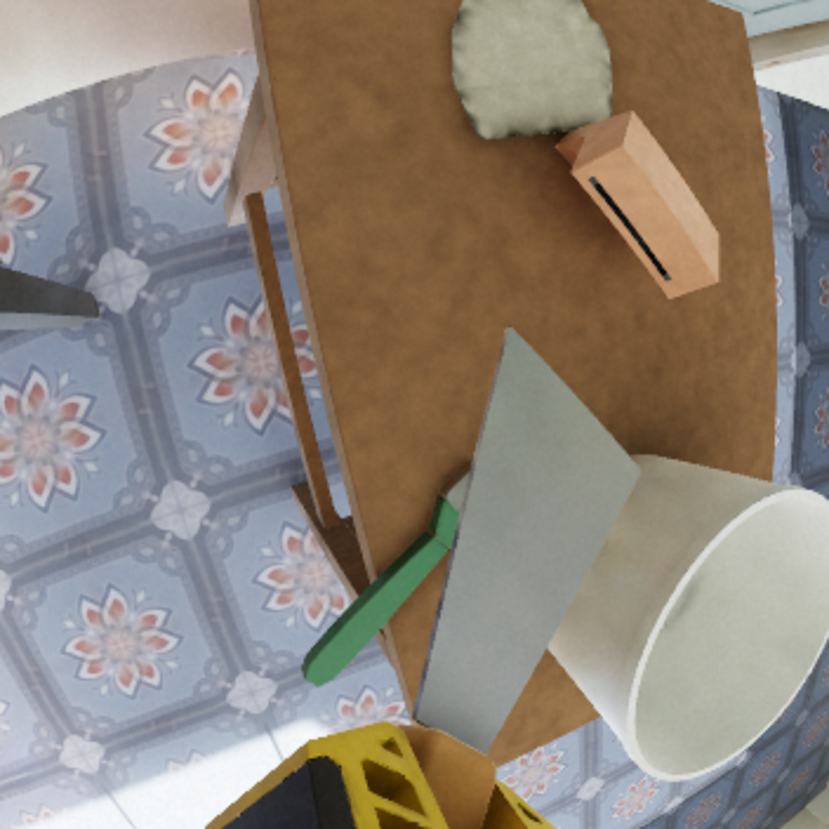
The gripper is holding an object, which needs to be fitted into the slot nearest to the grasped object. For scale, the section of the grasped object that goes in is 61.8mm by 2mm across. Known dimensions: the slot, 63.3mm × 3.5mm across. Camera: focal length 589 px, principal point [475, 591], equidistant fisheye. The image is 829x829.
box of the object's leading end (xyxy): [505, 325, 642, 471]
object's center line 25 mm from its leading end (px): [556, 466]
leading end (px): [580, 402]

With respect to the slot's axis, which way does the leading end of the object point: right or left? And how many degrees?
4° right

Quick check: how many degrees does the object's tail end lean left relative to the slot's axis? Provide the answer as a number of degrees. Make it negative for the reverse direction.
+4
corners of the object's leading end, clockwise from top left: [505, 328], [510, 325], [642, 469], [637, 471]
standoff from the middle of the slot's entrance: 158.8 mm
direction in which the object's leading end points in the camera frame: [0.35, -0.85, 0.40]
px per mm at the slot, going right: 2.0

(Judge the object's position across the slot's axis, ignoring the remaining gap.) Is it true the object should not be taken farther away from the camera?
No

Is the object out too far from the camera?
No
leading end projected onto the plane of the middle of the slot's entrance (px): [636, 166]

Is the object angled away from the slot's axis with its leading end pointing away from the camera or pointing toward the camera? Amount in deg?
4° away

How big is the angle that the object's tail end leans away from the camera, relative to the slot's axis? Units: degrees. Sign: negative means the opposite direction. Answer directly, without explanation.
-4
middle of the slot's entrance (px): [632, 230]
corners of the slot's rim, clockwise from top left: [593, 185], [598, 182], [667, 274], [662, 276]

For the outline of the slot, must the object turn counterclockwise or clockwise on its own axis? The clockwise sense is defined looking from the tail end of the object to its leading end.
clockwise
